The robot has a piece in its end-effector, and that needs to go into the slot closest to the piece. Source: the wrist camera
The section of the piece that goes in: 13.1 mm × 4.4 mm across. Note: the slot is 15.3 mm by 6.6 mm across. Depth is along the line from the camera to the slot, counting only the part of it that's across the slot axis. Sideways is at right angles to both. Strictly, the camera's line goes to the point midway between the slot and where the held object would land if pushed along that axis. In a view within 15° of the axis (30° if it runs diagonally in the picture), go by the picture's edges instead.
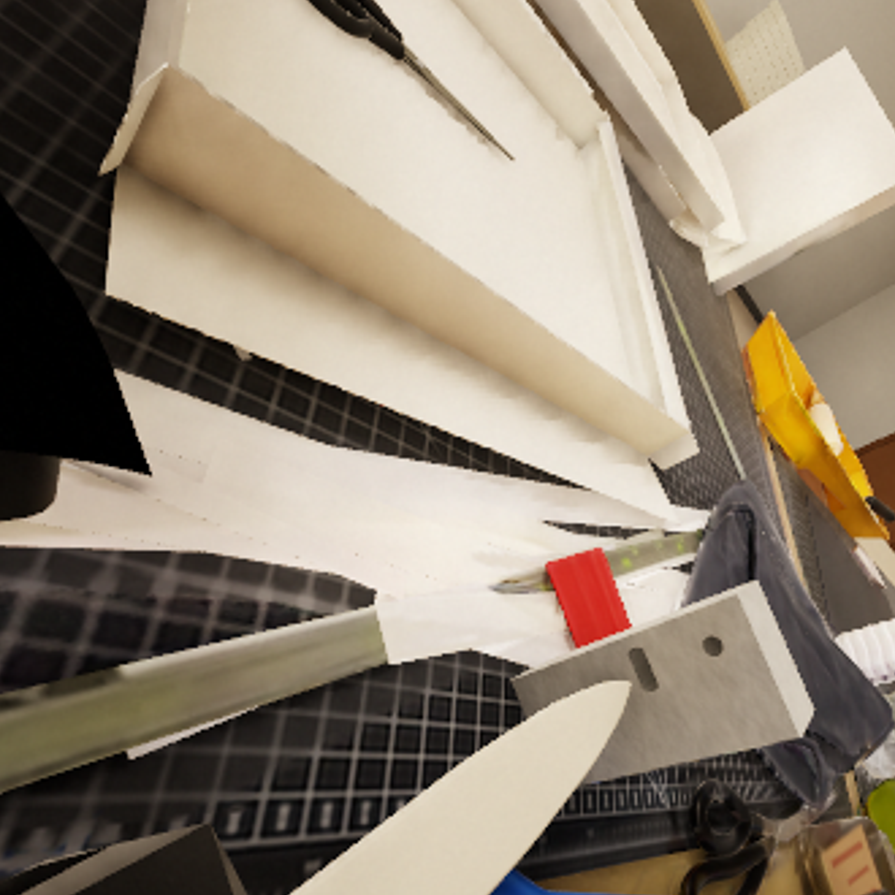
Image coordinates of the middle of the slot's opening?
[643, 669]

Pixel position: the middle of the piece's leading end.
[627, 683]

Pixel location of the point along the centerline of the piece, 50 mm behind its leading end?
[526, 776]

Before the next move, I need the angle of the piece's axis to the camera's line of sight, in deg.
41 degrees

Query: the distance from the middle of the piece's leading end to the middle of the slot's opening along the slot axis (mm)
4 mm

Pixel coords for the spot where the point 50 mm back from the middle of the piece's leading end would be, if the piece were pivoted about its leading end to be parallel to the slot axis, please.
[523, 762]

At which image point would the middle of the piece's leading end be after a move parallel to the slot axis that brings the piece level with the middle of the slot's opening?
[633, 678]

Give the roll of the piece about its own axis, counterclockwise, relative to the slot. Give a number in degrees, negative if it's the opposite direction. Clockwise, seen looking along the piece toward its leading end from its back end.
2

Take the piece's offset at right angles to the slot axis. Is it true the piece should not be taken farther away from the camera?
Yes

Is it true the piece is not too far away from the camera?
No
